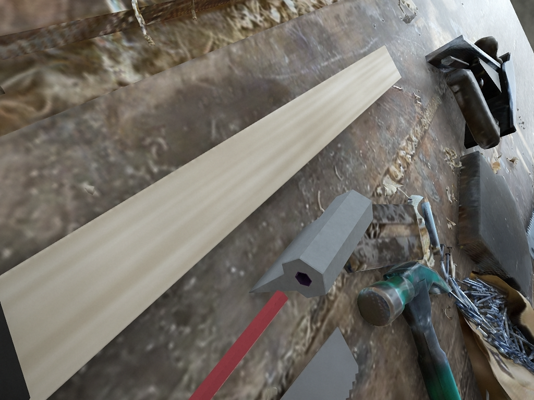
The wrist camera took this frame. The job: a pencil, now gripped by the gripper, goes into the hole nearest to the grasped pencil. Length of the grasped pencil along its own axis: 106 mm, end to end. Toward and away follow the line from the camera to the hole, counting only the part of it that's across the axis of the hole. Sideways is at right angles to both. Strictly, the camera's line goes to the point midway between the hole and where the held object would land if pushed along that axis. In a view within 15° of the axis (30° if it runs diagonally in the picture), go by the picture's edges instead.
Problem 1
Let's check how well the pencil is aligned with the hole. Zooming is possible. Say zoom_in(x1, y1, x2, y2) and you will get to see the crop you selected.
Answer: zoom_in(230, 250, 330, 350)
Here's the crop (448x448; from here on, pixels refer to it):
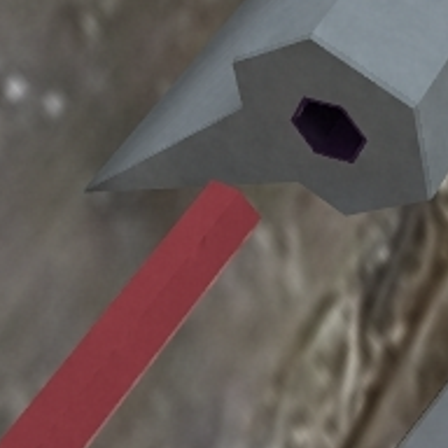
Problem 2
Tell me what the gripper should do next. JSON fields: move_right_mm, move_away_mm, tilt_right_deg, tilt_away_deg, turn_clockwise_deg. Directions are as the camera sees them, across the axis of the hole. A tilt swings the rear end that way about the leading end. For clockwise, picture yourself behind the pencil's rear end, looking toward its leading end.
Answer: {"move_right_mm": 2.8, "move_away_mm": -1.7, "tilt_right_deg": 2, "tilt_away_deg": -7, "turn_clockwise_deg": 0}
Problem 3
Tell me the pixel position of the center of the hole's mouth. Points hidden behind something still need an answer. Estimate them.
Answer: [328, 130]
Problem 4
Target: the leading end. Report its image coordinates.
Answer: [232, 205]
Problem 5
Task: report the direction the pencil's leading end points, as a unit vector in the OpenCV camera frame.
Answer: [0.59, -0.55, 0.59]
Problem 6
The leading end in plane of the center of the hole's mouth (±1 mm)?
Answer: no
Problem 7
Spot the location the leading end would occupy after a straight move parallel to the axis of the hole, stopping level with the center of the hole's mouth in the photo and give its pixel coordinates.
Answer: [296, 120]
